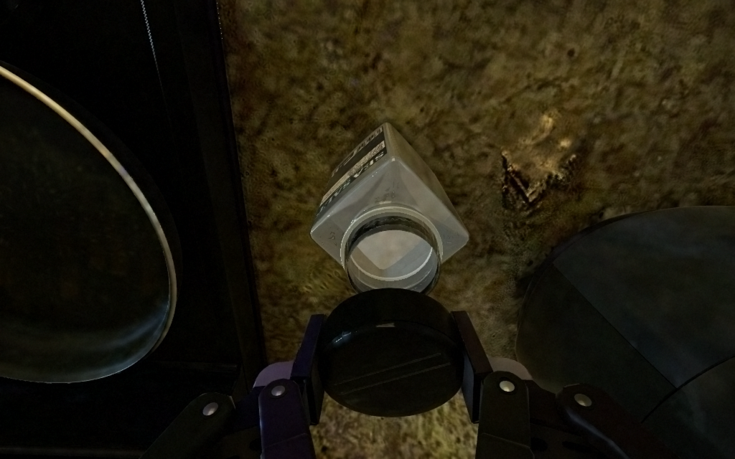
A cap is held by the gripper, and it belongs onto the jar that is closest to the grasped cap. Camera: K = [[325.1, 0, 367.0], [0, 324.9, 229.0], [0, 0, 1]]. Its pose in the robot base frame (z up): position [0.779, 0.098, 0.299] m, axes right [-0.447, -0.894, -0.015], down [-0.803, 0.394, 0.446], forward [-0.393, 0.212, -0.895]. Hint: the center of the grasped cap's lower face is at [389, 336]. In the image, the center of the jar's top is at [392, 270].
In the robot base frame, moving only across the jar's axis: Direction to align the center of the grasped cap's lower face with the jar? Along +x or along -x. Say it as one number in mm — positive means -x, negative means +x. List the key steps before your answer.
Move right ≈ 3.9 mm, along [-0.36, -0.93, 0.00]
Move farther from the camera ≈ -8.6 mm, along [-0.93, 0.36, 0.00]
x: 3.9 × -0.36 + -8.6 × -0.93 = 6.6 mm
So: -6.6
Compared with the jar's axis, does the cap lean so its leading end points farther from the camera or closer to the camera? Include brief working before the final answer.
Leading end at [389, 336]
10 mm back along its center line: [390, 356]
If it were straight, that would be at [390, 355]
The difference has a component of 1.8 px farther from the camera
At about 1.85 px/mm, that's 1.8 / 1.85 = 1.0 mm
Its back end leans asin(1.0 / 10) = 6° that way, so its leading end points closer to the camera
So: Closer
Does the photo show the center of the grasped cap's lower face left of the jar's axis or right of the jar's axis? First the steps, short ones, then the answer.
Leading end at [389, 336], jar at [392, 270]
Gap along the axis ≈ 35.4 mm
Pushed straight on, it lands at [386, 285]
Its miss has a component of 7.7 px left
Scale that way ≈ 1.97 px/mm
Offset = 7.7 / 1.97 = 3.9 mm
So: Left
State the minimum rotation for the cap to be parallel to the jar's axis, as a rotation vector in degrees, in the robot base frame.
[3, 5, 0]
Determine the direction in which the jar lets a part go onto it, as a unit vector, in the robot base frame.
[0.00, 0.00, -1.00]
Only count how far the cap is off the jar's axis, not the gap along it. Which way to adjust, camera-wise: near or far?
Near.
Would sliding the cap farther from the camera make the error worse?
Yes
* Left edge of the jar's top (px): [344, 274]
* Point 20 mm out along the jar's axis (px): [395, 295]
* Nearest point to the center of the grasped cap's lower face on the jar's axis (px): [397, 319]
